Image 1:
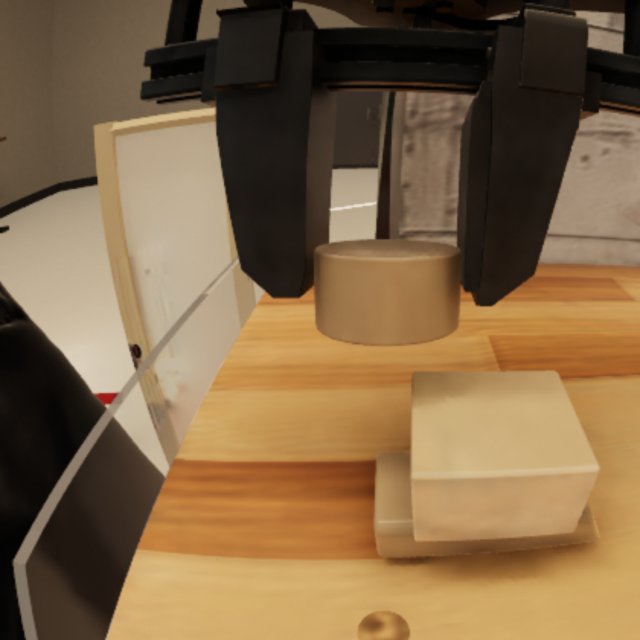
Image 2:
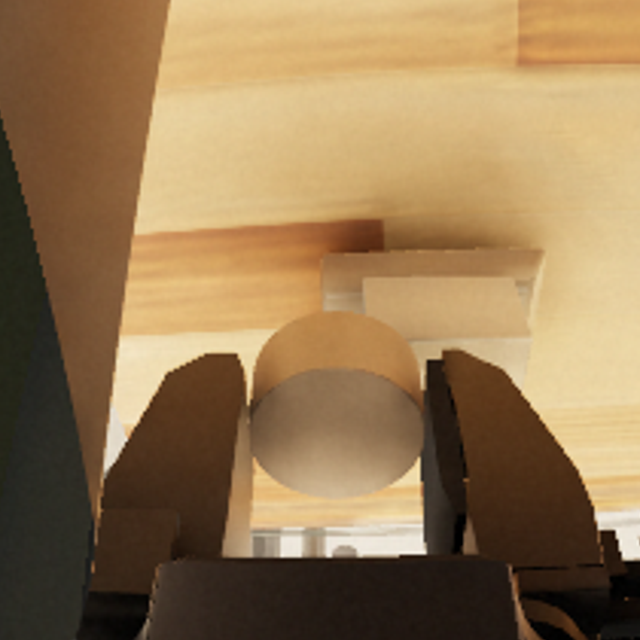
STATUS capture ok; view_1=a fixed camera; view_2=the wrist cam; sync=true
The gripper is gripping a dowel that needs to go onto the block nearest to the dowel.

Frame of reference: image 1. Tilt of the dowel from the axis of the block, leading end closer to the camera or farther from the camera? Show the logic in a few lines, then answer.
If it were straight, the dowel would be seen about 64° from end-on
It's seen about 74° from end-on
Its back end leans 74 - 64 = 10° farther from the camera, so its leading end points closer to the camera
Final answer: closer

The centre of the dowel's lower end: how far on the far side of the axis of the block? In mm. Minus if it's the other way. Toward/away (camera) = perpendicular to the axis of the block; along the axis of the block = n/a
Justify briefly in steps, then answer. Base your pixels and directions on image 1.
Image 1: leading end at (387, 324), block at (496, 414)
Image 2: leading end at (336, 377), block at (443, 395)
Let g be the gap along the axis, d the offset away from image 1's camera, and s the offset to the right in image 1
s ≈ -19.9 mm
In image 1 it looks 14.5 mm out along the axis: 0.8 g + 0.59 d + 0.09 s = 14.5
In image 2 it looks -4.4 mm out along the axis: 0.77 g - 0.63 d + 0.11 s = -4.4
Solving: g = 9.3 mm, d = 14.9 mm
Final answer: 14.9

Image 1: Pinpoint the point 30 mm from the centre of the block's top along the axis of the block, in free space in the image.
(512, 244)

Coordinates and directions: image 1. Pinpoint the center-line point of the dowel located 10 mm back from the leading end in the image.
(387, 271)

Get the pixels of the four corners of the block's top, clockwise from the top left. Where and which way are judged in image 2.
(363, 339), (534, 338), (512, 443), (362, 444)

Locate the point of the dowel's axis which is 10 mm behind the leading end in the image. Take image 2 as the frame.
(336, 419)

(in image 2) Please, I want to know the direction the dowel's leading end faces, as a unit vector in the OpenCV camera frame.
[0.05, -0.62, 0.78]

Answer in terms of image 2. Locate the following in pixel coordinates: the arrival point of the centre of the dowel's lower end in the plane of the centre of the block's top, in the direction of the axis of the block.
(336, 336)

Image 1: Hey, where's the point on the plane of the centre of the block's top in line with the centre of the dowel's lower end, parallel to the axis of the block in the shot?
(388, 366)

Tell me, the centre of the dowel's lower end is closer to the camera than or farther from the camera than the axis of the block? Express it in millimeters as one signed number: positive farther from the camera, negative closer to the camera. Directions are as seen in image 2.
-16.9

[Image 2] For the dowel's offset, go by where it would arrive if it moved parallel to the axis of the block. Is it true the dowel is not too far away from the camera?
Yes
